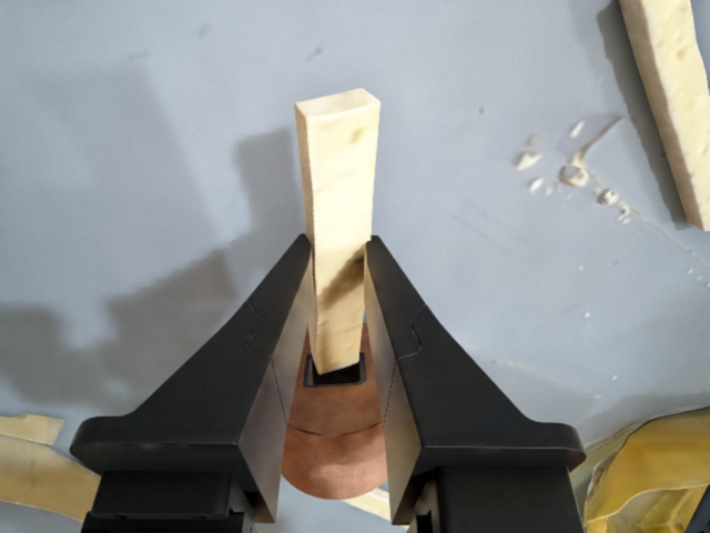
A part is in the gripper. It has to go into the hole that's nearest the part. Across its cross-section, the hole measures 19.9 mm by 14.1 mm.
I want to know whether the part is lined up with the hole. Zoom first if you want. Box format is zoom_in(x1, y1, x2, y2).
zoom_in(250, 240, 460, 450)
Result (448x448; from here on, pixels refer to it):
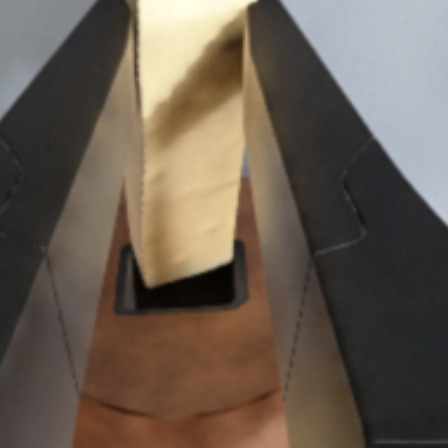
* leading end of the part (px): (180, 252)
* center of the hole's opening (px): (181, 276)
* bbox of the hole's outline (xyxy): [124, 245, 239, 309]
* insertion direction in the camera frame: [0.01, 0.81, 0.59]
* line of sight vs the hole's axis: 42°
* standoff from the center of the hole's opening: 5.0 mm
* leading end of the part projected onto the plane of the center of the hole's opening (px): (181, 272)

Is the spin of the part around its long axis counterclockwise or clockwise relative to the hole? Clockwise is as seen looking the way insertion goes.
counterclockwise

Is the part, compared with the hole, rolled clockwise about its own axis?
no

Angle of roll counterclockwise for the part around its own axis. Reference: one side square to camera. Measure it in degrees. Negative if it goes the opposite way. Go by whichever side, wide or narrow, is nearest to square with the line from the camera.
19

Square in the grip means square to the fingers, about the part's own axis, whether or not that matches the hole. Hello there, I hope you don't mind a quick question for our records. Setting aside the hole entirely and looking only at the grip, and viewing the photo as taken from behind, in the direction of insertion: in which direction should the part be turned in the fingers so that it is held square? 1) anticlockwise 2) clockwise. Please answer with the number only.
2

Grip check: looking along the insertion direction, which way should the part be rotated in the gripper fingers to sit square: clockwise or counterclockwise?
Clockwise

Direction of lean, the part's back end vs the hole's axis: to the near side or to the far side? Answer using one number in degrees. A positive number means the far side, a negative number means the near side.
-9

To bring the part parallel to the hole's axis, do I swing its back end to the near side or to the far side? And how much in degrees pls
9° to the far side
